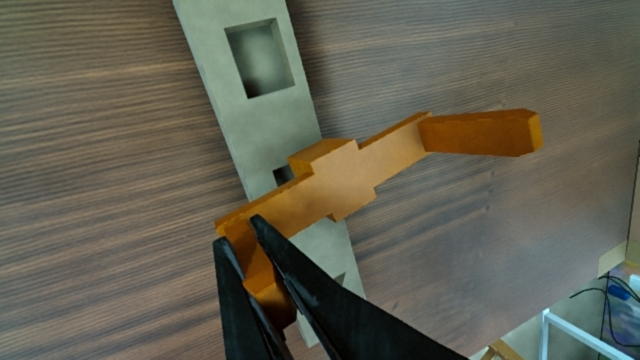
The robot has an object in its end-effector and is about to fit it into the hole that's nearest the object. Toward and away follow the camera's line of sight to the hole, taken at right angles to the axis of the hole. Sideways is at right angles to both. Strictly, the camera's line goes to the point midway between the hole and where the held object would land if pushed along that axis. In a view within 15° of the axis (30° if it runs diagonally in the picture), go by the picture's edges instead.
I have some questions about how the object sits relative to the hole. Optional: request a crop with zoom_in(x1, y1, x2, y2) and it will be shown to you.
zoom_in(240, 20, 500, 280)
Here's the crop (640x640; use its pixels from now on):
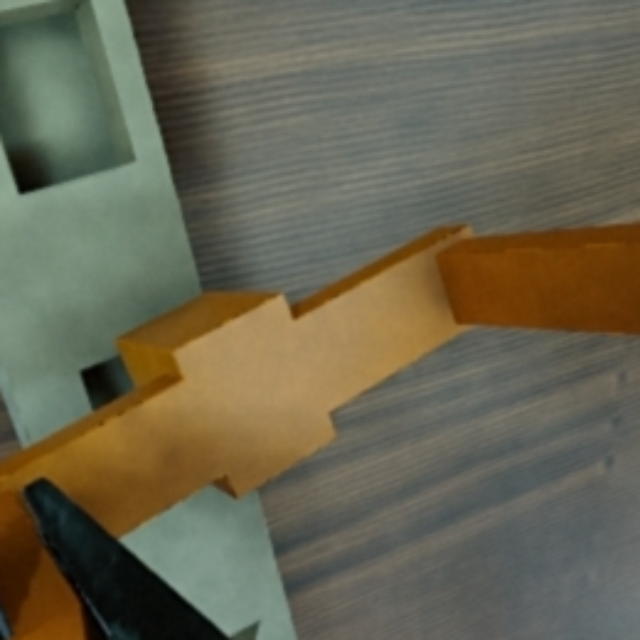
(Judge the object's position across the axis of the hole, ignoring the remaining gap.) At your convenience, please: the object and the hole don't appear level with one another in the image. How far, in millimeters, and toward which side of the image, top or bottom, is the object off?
Toward the top, 10.5 mm
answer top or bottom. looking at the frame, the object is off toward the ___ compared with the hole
top
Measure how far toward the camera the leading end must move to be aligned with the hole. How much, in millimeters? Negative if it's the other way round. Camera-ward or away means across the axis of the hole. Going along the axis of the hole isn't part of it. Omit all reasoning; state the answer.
1.3
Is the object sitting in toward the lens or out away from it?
out
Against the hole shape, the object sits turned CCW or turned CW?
CCW
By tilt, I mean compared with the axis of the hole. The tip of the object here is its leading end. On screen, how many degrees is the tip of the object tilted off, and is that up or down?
4°, down
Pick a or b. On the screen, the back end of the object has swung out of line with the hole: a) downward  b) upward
b
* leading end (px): (188, 376)
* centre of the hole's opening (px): (153, 416)
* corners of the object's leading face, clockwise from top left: (113, 338), (207, 291), (256, 411), (169, 461)
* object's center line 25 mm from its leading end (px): (244, 392)
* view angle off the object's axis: 24°
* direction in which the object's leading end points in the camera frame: [-0.40, -0.13, 0.91]
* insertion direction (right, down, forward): [-0.39, -0.21, 0.90]
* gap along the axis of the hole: 1.9 mm
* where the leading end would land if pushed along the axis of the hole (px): (184, 375)
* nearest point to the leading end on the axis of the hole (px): (156, 418)
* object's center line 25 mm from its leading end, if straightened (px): (242, 403)
